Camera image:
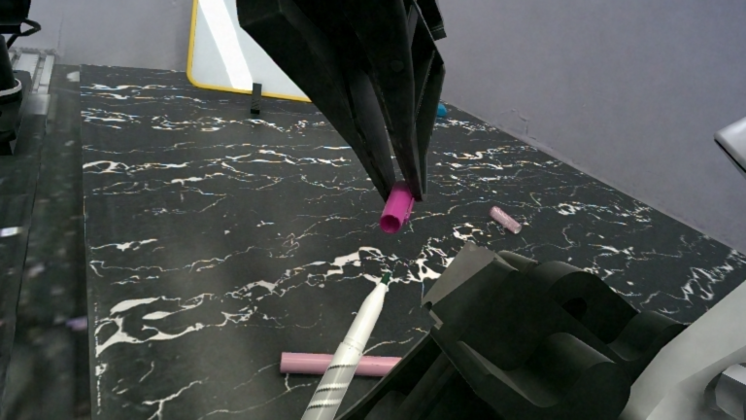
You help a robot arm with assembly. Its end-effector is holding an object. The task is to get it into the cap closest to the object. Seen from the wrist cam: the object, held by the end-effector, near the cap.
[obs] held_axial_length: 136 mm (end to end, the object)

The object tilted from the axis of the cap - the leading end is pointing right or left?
right

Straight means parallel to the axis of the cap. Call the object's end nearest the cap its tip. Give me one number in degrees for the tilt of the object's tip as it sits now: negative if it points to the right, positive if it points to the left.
-7°

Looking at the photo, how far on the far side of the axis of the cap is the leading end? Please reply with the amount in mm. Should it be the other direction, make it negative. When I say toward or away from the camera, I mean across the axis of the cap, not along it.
+8.1

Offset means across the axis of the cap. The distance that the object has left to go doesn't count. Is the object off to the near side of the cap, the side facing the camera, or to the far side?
far

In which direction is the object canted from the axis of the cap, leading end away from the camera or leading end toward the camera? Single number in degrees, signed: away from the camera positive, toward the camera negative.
-28

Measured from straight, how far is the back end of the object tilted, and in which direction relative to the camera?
28°, away from the camera

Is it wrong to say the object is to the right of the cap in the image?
No

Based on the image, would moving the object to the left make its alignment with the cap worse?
No

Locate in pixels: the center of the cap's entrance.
(390, 224)

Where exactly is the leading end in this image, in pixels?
(389, 271)

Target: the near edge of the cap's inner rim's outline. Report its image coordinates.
(392, 216)

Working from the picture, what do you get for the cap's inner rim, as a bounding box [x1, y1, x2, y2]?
[380, 215, 399, 232]

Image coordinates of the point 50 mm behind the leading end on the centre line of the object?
(334, 383)

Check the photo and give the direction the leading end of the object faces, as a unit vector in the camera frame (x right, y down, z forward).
[0.43, -0.75, 0.50]

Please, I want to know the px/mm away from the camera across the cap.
1.8

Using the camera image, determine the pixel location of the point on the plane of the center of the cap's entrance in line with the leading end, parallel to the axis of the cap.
(398, 242)
